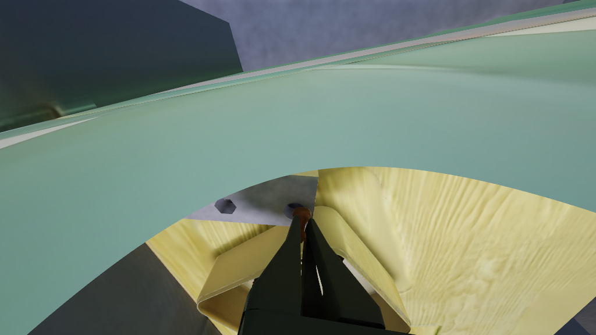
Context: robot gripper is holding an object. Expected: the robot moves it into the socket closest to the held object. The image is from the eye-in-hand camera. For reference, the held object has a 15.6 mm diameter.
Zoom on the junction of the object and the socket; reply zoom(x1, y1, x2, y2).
zoom(250, 150, 350, 250)
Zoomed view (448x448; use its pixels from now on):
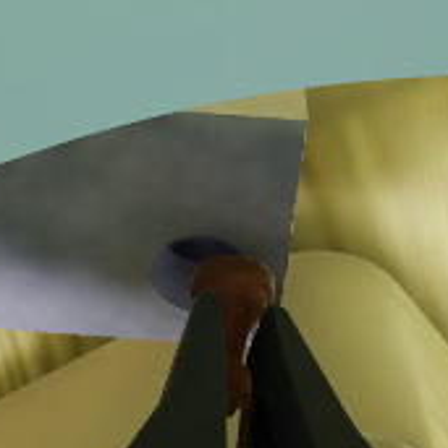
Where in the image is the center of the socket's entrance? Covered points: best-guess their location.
(201, 275)
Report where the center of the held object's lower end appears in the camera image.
(232, 279)
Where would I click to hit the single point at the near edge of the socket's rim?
(202, 236)
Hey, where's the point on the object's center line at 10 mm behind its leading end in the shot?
(228, 326)
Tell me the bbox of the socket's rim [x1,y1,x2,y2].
[150, 236, 251, 312]
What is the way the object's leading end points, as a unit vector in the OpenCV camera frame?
[0.09, -0.67, 0.74]
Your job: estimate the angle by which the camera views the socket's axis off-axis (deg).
43 deg
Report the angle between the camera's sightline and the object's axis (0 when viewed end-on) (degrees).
55 deg
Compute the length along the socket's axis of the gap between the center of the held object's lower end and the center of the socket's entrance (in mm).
5 mm
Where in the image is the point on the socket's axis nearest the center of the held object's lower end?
(199, 293)
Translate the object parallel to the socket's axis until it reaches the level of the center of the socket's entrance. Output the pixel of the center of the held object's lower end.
(233, 261)
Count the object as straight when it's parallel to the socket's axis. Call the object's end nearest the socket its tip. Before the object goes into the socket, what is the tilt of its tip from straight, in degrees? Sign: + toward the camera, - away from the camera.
+12°
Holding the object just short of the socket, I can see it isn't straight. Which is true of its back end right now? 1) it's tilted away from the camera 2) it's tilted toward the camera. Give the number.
1
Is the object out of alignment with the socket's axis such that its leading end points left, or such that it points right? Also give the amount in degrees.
Right, 3 deg
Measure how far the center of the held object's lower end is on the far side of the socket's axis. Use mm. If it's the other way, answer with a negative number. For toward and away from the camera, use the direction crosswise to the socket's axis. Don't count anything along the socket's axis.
-4
